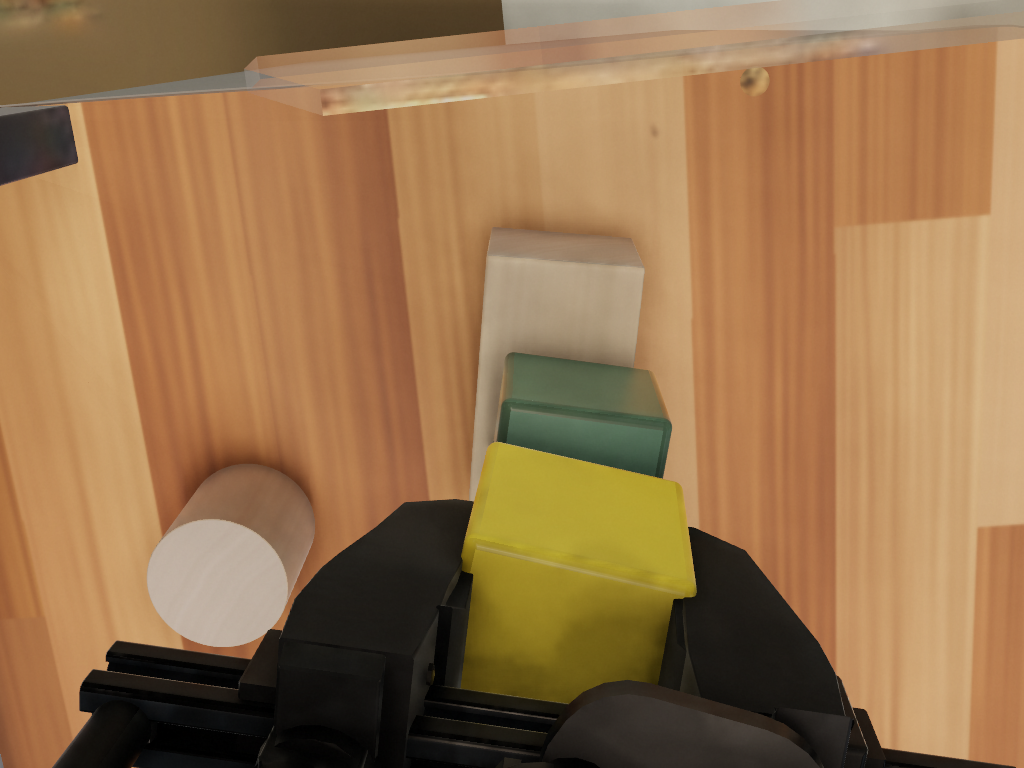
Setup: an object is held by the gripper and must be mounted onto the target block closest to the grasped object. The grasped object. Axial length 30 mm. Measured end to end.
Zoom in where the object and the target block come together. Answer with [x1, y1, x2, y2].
[390, 310, 780, 700]
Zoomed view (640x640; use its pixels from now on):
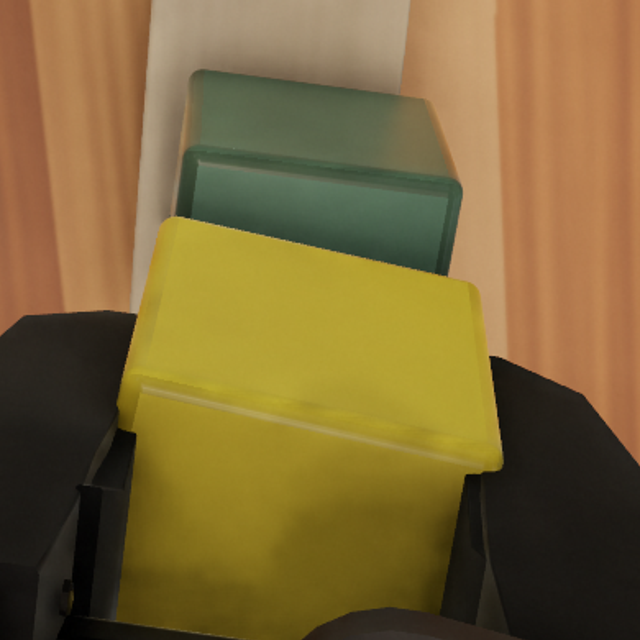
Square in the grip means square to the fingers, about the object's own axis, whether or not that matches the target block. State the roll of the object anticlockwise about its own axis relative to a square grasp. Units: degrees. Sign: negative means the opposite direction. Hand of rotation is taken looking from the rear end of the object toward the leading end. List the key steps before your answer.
Across its leading end, its midline runs from [133, 346] to [444, 416]
Square in the fingers, that would run from [131, 360] to [447, 402]
So it's rolled about 6° clockwise
Final answer: -6
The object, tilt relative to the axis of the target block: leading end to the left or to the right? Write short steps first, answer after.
Leading end at [288, 381]
30 mm back along its center line: [275, 568]
If it were straight, that would be at [300, 552]
The difference has a component of 26.4 px to the left
At about 13.33 px/mm, that's 26.4 / 13.33 = 2.0 mm
Its rear end leans asin(2.0 / 30) = 4° that way, so its leading end points to the right
Final answer: Right
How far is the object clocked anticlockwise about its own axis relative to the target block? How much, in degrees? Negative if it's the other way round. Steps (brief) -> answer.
Across its leading end, its midline runs from [133, 346] to [444, 416]
Matched to the target block, that would run from [131, 357] to [446, 405]
So it's rolled about 4° clockwise
Final answer: -4
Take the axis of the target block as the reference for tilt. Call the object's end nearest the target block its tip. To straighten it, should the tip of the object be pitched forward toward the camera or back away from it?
The tip should be pitched back away from the camera.
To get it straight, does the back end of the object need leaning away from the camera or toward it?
Toward the camera
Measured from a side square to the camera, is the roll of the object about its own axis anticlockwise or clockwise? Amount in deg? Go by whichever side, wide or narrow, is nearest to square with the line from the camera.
Clockwise, 9 degrees
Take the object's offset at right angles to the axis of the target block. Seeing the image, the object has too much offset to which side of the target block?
The left
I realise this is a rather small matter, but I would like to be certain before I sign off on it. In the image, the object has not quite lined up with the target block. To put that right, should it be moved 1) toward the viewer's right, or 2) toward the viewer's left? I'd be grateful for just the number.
1
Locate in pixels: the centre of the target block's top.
[304, 299]
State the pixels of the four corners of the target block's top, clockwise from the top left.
[183, 147], [467, 184], [420, 444], [147, 409]
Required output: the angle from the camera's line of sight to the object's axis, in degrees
28 degrees
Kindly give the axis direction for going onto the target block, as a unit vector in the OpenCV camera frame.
[0.02, -0.29, 0.96]
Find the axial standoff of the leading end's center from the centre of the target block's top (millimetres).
19.7 mm
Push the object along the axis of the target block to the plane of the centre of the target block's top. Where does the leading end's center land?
[283, 297]
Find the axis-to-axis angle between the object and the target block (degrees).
5 degrees
